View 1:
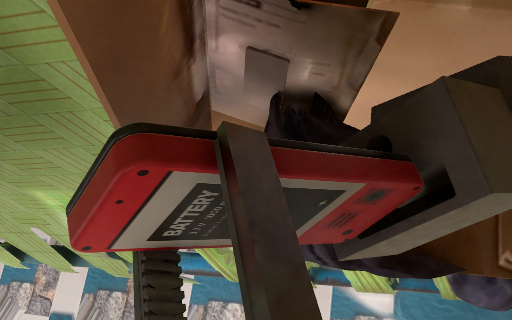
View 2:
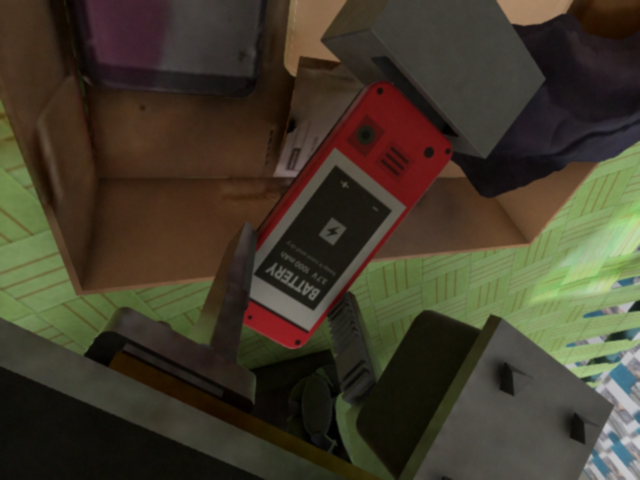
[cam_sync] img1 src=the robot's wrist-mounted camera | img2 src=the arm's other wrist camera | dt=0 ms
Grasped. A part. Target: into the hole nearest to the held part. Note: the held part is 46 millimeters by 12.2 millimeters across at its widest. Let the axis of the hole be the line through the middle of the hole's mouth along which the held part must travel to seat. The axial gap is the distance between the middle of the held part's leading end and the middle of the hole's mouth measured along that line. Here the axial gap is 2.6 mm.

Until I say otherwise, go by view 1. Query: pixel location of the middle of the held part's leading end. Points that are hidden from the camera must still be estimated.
(380, 201)
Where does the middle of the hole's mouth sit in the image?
(397, 203)
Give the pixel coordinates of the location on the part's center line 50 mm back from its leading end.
(279, 198)
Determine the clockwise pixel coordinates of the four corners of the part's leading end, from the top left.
(339, 214), (412, 158), (427, 187), (351, 240)
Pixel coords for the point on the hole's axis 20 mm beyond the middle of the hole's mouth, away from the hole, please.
(362, 204)
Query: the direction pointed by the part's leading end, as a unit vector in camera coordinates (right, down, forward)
[0.79, 0.07, 0.61]
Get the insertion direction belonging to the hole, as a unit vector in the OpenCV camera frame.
[0.79, 0.04, 0.61]
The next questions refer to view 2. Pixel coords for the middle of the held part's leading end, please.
(416, 112)
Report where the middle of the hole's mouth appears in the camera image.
(416, 99)
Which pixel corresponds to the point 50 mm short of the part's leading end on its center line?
(340, 211)
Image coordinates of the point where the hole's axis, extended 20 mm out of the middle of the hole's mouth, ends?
(385, 141)
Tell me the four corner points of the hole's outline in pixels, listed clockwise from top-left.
(369, 57), (386, 55), (459, 137), (439, 133)
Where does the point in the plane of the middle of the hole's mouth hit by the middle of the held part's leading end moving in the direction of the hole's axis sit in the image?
(420, 107)
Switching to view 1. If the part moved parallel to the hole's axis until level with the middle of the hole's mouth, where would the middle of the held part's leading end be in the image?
(384, 201)
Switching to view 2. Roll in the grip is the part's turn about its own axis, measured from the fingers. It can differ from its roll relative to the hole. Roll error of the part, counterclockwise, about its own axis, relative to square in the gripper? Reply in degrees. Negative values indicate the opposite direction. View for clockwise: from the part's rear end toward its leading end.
-3
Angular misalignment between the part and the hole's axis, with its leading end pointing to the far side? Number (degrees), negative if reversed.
-1
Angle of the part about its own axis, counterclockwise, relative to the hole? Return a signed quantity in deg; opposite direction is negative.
+8
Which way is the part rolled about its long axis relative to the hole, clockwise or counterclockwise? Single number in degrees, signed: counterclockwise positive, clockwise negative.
+8
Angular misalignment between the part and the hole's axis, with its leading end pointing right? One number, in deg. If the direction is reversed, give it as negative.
+1
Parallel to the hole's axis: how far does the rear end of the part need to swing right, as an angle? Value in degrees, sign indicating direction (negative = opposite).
+1
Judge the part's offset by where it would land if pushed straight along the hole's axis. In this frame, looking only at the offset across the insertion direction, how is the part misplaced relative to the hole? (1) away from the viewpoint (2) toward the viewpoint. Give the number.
1
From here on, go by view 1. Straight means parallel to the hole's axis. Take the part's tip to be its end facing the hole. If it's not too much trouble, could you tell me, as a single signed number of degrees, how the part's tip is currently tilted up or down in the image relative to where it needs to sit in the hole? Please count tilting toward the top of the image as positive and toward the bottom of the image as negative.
-2°
